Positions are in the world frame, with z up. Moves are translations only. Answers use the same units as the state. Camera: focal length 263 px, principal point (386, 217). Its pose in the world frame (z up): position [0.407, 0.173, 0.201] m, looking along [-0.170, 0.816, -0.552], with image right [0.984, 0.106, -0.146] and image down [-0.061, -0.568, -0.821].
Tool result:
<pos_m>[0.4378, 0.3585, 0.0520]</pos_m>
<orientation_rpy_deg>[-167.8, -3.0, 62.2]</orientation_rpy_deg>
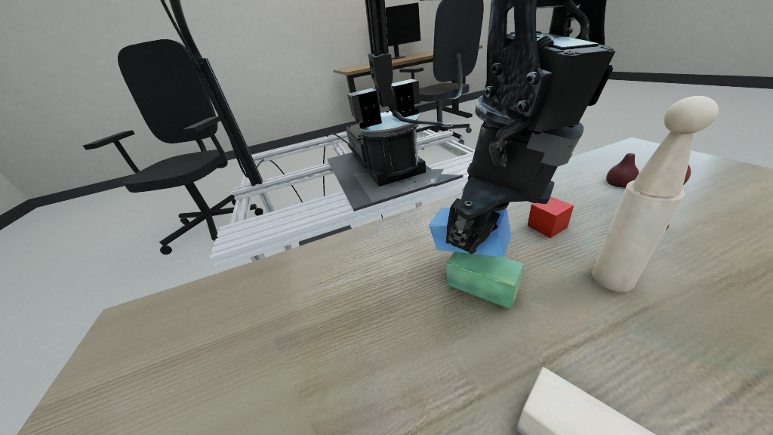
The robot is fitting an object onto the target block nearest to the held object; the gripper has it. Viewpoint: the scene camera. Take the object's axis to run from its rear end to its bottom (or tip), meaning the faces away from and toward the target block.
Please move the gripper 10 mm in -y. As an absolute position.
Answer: [0.4378, 0.3485, 0.0520]
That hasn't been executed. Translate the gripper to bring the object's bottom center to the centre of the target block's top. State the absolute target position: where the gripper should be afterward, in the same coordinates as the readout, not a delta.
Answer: [0.4461, 0.3488, 0.0380]
